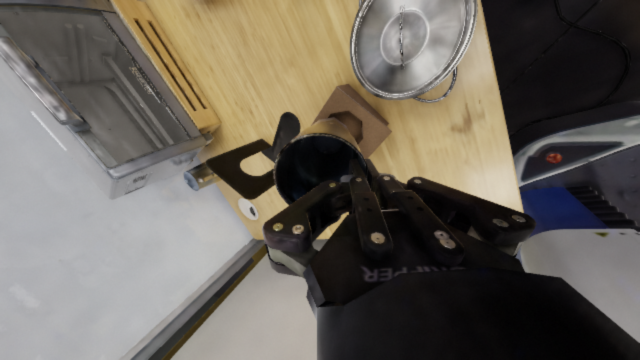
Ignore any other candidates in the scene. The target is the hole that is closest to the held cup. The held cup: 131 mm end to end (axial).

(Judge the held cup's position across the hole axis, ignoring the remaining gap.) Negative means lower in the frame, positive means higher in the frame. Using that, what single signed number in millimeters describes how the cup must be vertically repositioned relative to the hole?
+4 mm
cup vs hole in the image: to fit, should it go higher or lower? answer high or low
high
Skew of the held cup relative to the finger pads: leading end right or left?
Right
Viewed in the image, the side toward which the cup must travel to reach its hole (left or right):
Right
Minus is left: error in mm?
-18 mm
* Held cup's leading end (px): (329, 136)
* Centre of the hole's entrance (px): (342, 133)
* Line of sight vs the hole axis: 15°
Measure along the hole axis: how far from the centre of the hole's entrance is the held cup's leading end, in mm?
Hard to tell from nearly end-on: roughly 0 to 11 mm. A side view would help.
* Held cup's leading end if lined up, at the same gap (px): (342, 133)
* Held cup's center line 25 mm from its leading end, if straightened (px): (328, 141)
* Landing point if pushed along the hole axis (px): (329, 135)
